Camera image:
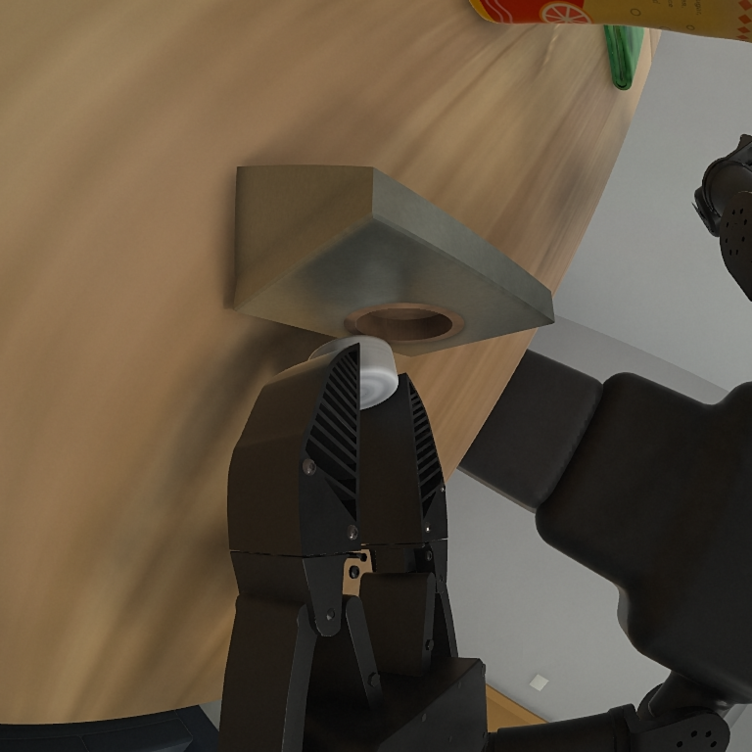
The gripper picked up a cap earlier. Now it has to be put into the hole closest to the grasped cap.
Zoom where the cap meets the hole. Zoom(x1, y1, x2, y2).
zoom(190, 220, 470, 500)
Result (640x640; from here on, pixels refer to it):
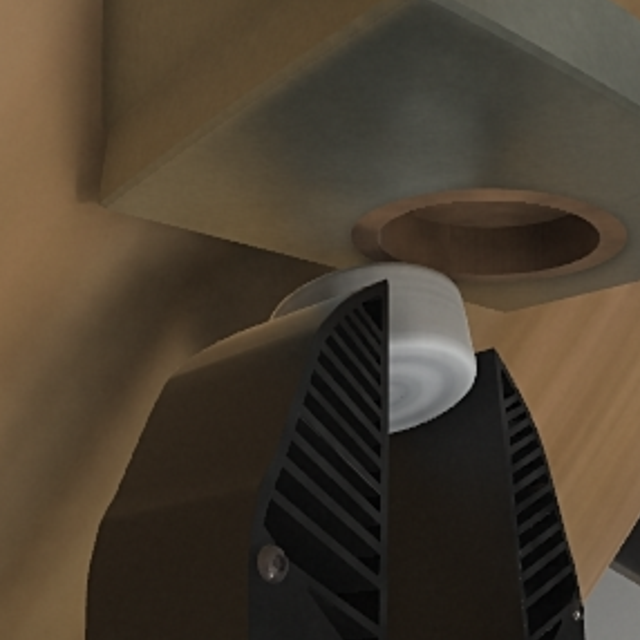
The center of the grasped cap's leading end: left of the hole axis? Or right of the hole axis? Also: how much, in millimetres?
18.4 mm left
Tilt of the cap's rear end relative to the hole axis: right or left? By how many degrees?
13° right
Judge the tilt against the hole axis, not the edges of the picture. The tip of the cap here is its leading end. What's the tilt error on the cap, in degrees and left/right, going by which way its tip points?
13° left
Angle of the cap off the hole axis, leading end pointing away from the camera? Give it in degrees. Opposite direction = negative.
18
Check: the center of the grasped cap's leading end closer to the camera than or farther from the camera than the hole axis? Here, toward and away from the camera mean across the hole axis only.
Farther
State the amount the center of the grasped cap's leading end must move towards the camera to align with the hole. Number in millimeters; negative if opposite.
15.4
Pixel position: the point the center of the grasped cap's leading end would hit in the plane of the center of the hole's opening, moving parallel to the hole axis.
[367, 271]
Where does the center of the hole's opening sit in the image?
[488, 241]
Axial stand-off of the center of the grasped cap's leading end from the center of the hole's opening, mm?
8.3 mm
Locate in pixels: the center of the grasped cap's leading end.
[365, 321]
